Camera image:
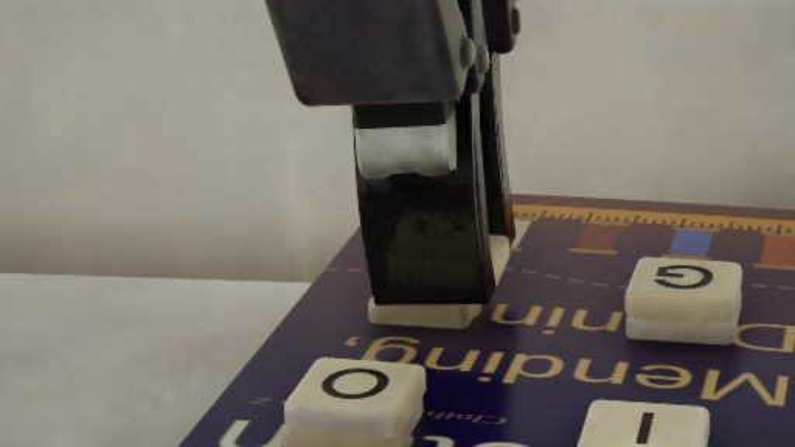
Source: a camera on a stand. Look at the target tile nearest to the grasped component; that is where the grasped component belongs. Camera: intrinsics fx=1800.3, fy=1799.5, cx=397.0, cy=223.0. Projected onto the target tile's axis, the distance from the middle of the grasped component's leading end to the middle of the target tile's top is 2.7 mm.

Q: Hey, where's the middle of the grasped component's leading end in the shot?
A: (452, 271)
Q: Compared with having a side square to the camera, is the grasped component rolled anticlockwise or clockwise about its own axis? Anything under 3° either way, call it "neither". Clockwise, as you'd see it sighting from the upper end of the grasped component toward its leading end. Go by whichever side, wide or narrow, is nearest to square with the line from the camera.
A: clockwise
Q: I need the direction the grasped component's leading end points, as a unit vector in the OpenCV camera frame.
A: [0.05, 0.94, 0.34]
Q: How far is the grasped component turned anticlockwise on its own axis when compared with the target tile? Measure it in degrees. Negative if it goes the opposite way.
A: +2
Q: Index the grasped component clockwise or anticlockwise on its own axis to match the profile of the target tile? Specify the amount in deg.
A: clockwise, 2°
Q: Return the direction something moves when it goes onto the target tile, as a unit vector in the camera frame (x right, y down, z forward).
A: [0.04, 0.94, 0.34]
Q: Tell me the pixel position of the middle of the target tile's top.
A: (427, 285)
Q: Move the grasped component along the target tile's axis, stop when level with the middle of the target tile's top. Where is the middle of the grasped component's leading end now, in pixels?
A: (453, 285)
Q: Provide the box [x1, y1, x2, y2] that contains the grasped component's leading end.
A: [391, 252, 511, 293]
